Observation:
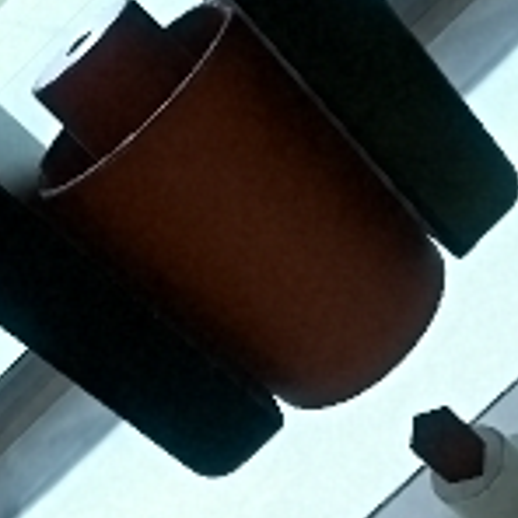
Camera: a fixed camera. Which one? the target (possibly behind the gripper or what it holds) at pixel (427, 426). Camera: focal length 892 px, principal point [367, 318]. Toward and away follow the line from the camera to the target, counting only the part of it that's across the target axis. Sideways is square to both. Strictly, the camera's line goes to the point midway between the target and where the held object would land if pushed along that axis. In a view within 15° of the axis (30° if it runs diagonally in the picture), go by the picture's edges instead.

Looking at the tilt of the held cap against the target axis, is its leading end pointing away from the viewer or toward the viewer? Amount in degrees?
3° toward
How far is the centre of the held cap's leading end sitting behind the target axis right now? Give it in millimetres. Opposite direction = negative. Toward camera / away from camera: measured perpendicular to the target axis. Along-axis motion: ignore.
7.4
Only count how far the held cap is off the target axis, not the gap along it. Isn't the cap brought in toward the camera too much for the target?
No
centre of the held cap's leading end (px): [356, 320]
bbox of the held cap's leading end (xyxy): [273, 237, 448, 412]
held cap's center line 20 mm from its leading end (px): [188, 152]
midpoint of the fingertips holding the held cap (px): [339, 300]
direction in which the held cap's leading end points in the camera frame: [0.60, 0.60, 0.53]
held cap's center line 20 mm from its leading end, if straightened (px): [188, 159]
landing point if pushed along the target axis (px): [404, 366]
